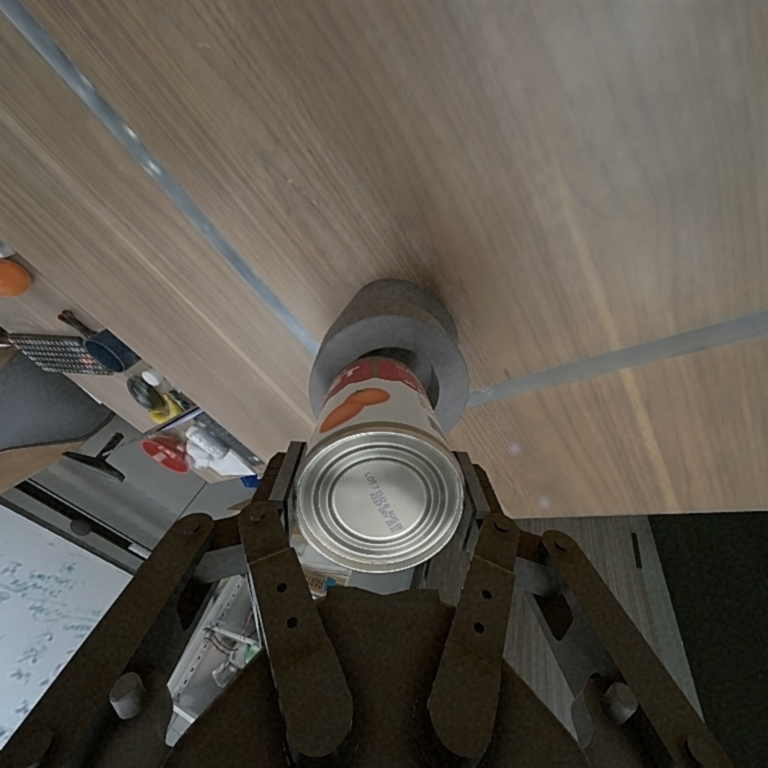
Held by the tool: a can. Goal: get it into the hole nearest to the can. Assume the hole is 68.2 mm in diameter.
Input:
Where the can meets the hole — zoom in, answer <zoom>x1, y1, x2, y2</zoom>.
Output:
<zoom>210, 340, 500, 630</zoom>
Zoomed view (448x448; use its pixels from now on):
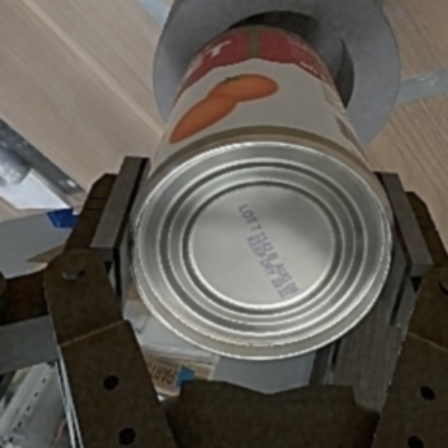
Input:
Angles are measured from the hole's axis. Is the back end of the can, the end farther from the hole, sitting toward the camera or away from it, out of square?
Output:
Toward the camera
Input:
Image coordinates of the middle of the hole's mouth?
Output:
(278, 84)
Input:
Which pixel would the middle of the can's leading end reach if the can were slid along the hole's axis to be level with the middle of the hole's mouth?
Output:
(256, 94)
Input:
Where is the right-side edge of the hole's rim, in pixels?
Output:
(355, 76)
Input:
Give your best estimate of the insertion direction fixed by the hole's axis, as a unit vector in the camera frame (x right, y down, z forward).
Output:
[-0.05, -0.43, 0.90]
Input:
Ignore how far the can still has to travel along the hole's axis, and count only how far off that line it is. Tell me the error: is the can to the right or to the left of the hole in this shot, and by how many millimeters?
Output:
To the left, 10 millimeters
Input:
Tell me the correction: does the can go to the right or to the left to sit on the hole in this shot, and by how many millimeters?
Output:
To the right, 10 millimeters
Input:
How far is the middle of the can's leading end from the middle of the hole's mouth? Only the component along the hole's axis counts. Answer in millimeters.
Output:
5 mm
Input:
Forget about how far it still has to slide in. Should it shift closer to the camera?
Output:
Yes
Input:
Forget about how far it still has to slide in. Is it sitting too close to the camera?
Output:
No
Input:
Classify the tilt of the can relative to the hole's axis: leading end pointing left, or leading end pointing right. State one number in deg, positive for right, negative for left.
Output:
0.3
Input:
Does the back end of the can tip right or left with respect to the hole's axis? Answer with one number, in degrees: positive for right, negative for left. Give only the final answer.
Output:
-0.3
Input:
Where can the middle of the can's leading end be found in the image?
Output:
(257, 99)
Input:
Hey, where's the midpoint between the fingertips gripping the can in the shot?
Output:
(260, 189)
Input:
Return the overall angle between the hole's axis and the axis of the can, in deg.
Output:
6.6 degrees
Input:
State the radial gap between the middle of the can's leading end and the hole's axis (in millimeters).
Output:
10 mm
